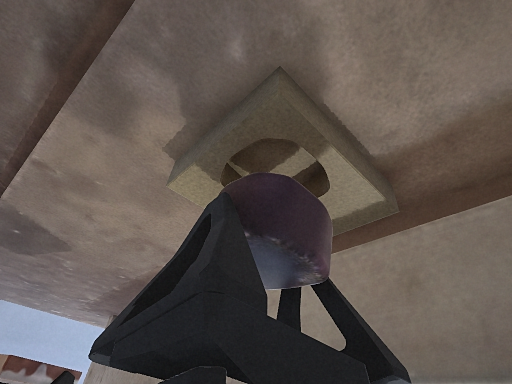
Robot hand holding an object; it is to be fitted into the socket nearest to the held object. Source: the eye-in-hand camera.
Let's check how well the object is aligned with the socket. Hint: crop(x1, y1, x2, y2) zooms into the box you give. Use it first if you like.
crop(170, 110, 370, 310)
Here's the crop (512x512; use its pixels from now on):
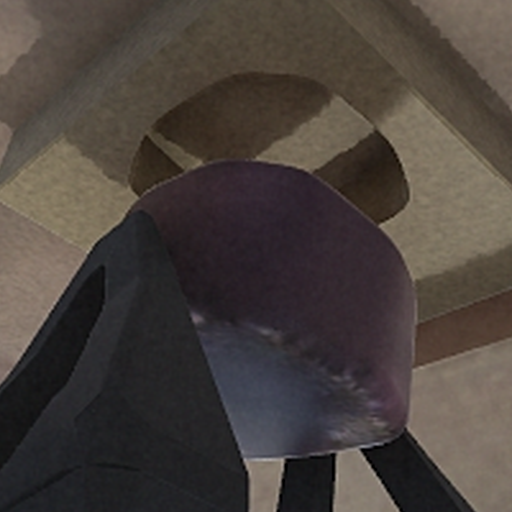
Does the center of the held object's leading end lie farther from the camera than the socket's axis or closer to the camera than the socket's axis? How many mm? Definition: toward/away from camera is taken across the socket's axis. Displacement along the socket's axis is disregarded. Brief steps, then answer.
Leading end at [261, 259], socket at [264, 188]
Gap along the axis ≈ 22.6 mm
Pushed straight in, it lands at [266, 187]
Its miss has a component of 1.3 px closer to the camera
Scale that way ≈ 2.63 px/mm
Offset = 1.3 / 2.63 = 0.5 mm
Answer: 0.5 mm closer
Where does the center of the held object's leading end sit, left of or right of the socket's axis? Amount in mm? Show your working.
Leading end at [261, 259], socket at [264, 188]
Gap along the axis ≈ 22.6 mm
Pushed straight in, it lands at [266, 187]
Its miss has a component of 1.5 px right
Scale that way ≈ 3.96 px/mm
Offset = 1.5 / 3.96 = 0.4 mm
Answer: 0.4 mm right
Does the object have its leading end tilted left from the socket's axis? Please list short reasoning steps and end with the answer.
Leading end at [261, 259]
30 mm back along its center line: [234, 377]
If it were straight, that would be at [253, 377]
The difference has a component of 19.0 px left
At about 4.85 px/mm, that's 19.0 / 4.85 = 3.9 mm
Its tail end leans asin(3.9 / 30) = 7° that way, so its leading end points right
Answer: No
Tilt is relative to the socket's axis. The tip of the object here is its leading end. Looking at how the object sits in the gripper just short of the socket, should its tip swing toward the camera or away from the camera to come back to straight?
Its tip should swing 2° away from the camera.
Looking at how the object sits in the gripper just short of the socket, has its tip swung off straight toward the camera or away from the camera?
Its tip has swung 2° toward the camera.
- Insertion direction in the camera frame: [0.09, -0.76, 0.64]
